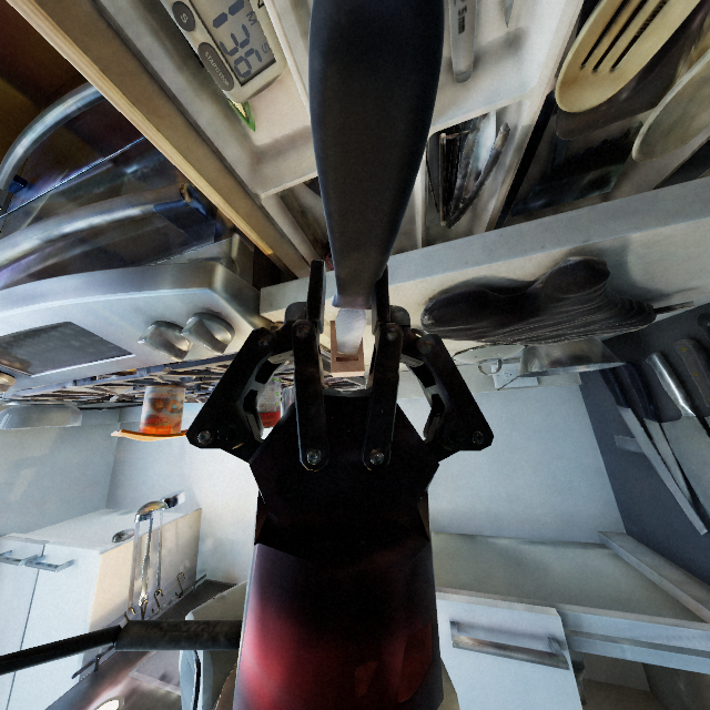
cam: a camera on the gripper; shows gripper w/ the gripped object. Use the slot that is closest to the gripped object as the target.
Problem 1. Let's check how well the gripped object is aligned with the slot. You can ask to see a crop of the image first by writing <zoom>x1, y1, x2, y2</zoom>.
<zoom>300, 290, 420, 410</zoom>
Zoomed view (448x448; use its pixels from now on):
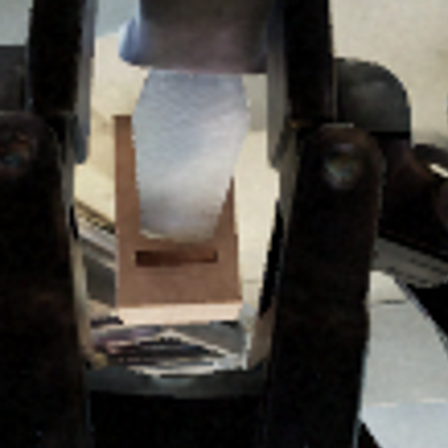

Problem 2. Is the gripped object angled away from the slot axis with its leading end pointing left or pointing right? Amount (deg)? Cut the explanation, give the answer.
Left, 1°
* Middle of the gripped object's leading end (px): (177,239)
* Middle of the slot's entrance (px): (176,257)
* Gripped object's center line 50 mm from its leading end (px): (179,202)
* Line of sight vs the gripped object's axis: 14°
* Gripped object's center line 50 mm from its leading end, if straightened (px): (178,199)
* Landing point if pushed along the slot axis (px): (177,243)
